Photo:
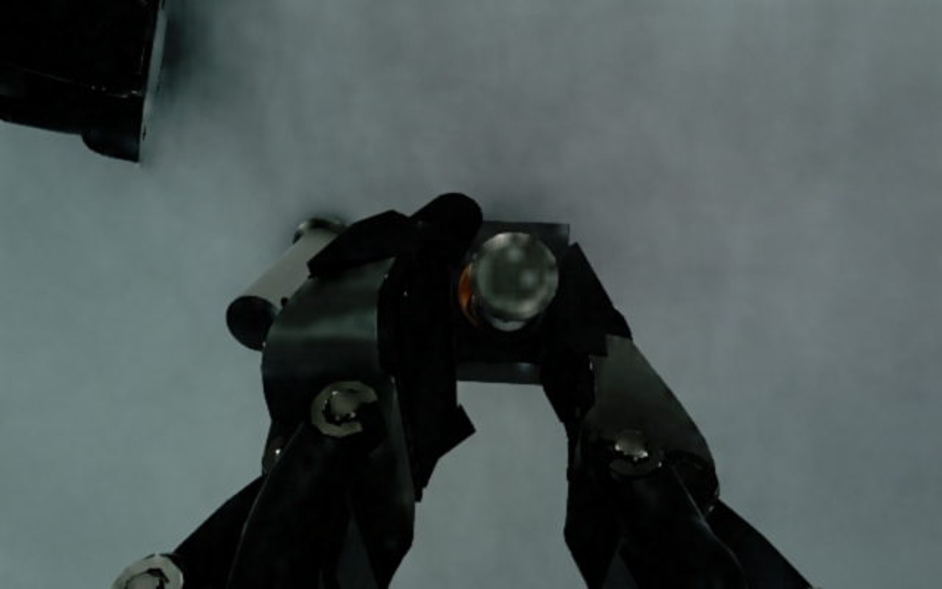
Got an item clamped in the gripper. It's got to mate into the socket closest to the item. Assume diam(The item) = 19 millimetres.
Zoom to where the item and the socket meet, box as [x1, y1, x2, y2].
[350, 110, 660, 420]
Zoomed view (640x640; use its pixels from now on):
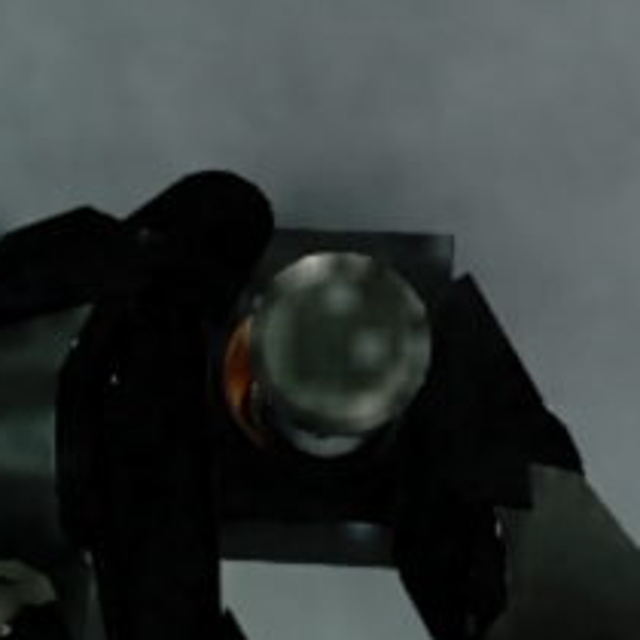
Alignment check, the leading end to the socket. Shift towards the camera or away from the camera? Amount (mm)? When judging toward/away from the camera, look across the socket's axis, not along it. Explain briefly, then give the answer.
Leading end at (326, 401), socket at (313, 373)
Gap along the axis ≈ 3.8 mm
Pushed straight in, it lands at (326, 409)
Its miss has a component of 35.7 px towards the camera
Scale that way ≈ 7.5 px/mm
Offset = 35.7 / 7.5 = 4.8 mm
=> 4.8 mm away
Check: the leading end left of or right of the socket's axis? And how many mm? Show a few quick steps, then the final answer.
Leading end at (326, 401), socket at (313, 373)
Gap along the axis ≈ 3.8 mm
Pushed straight in, it lands at (326, 409)
Its miss has a component of 14.6 px right
Scale that way ≈ 7.81 px/mm
Offset = 14.6 / 7.81 = 1.9 mm
=> 1.9 mm right
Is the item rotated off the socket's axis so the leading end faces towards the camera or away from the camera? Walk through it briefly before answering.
If it were straight, the item would be seen about 15° from end-on
It's seen about 4° from end-on
Its back end leans 15 - 4 = 11° towards the camera, so its leading end points away from the camera
=> away
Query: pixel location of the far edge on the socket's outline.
(316, 295)
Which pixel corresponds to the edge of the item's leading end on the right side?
(403, 404)
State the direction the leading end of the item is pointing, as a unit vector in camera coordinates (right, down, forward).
[0.05, 0.09, 1.00]
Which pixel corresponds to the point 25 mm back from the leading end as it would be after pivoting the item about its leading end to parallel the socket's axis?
(330, 339)
